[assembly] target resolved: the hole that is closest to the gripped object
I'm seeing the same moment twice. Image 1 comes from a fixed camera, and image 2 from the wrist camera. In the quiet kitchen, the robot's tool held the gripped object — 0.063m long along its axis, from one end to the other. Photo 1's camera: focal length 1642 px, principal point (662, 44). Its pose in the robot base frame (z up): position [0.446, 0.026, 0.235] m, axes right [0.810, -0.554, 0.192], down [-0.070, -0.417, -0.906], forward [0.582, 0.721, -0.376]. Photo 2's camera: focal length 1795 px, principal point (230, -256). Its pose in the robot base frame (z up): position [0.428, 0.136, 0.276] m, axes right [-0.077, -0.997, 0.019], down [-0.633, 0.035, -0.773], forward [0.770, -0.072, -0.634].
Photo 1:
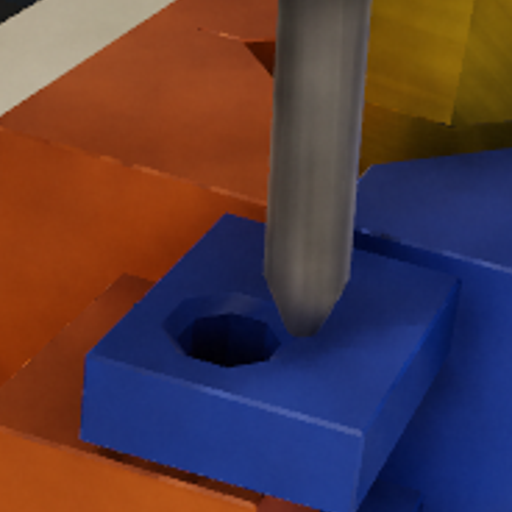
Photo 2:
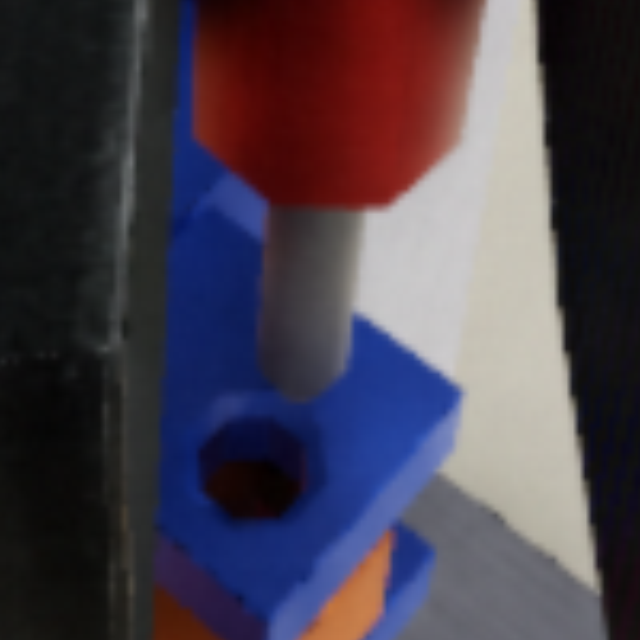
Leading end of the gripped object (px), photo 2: (298, 387)
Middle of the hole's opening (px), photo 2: (254, 458)
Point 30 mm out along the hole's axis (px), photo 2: (268, 188)
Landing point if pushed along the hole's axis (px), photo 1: (301, 343)
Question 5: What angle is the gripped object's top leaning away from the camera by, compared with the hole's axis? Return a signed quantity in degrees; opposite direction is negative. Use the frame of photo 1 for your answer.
-1
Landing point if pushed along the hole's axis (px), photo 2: (297, 396)
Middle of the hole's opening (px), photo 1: (230, 328)
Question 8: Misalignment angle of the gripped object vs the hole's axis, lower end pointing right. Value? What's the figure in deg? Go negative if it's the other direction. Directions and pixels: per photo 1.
3
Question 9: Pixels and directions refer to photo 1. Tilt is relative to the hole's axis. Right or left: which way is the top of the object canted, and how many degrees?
Left, 3 degrees
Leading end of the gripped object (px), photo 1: (303, 330)
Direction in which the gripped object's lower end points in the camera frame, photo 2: [-0.02, 0.74, 0.68]
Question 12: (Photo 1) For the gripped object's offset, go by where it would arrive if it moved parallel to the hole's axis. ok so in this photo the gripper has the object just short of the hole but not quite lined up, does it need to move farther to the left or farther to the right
farther to the left
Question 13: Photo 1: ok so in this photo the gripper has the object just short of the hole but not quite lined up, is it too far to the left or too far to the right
too far to the right
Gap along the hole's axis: 0.0012 m
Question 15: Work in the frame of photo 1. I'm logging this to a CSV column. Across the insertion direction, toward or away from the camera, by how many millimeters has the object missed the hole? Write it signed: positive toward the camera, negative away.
1.3
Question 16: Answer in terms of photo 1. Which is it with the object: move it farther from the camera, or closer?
Move it farther from the camera, 1.3 mm.
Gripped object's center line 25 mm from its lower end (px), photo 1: (322, 39)
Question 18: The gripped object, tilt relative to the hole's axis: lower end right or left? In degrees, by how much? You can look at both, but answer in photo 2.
0°
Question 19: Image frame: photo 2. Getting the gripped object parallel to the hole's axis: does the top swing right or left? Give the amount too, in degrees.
0°
